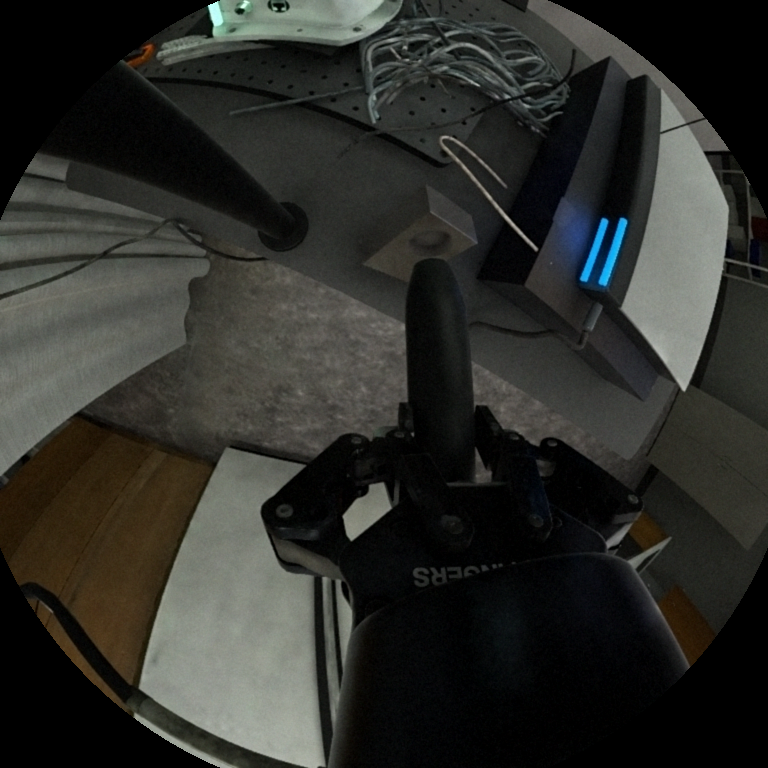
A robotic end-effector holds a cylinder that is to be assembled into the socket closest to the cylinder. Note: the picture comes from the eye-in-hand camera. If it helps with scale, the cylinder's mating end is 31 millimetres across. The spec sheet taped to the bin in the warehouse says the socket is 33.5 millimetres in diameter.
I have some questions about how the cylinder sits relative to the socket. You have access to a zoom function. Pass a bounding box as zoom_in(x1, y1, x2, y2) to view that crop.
zoom_in(320, 190, 620, 490)
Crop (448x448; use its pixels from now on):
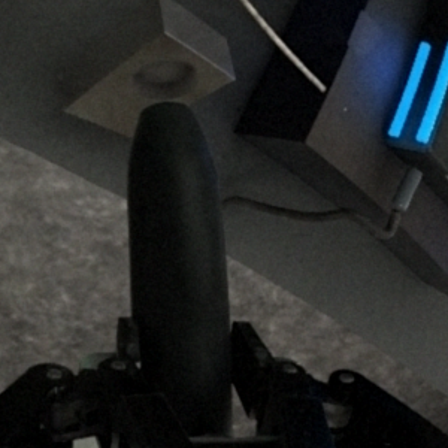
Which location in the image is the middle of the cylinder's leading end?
[166, 113]
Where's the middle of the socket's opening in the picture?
[164, 80]
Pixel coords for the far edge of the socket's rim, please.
[166, 99]
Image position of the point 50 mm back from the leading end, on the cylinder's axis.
[175, 221]
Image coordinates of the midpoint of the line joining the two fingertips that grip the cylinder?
[180, 341]
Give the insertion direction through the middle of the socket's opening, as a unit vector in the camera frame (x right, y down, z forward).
[-0.02, -0.98, 0.19]
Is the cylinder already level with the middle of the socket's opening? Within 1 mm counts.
no
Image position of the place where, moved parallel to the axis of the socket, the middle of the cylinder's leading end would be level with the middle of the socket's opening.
[161, 70]
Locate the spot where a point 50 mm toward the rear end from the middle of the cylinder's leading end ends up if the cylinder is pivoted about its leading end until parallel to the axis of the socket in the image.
[175, 218]
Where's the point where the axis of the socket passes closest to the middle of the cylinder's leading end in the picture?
[169, 122]
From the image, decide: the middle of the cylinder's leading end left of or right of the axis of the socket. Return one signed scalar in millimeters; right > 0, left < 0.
-1.0
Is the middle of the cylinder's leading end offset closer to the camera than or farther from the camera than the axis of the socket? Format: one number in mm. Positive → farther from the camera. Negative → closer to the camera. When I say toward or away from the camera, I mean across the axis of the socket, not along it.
-7.6
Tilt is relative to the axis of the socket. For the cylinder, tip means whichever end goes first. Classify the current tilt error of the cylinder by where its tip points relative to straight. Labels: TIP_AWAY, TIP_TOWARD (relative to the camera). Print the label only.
TIP_TOWARD
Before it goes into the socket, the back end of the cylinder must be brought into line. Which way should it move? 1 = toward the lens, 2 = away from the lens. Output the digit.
1
